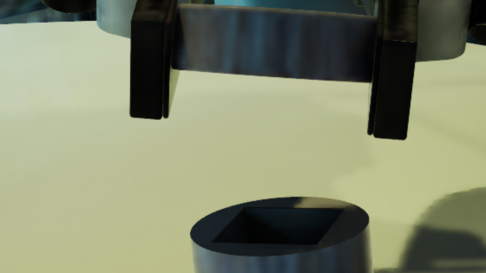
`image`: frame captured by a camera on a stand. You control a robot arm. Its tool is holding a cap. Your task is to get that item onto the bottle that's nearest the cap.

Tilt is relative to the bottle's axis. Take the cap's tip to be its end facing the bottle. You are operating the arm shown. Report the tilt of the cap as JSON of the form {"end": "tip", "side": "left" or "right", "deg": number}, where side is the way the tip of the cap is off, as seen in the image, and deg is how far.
{"end": "tip", "side": "left", "deg": 9}

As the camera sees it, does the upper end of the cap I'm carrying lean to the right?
Yes

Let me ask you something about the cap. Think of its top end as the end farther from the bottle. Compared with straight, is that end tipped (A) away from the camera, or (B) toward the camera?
A

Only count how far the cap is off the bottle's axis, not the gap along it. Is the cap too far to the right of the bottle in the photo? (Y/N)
Y
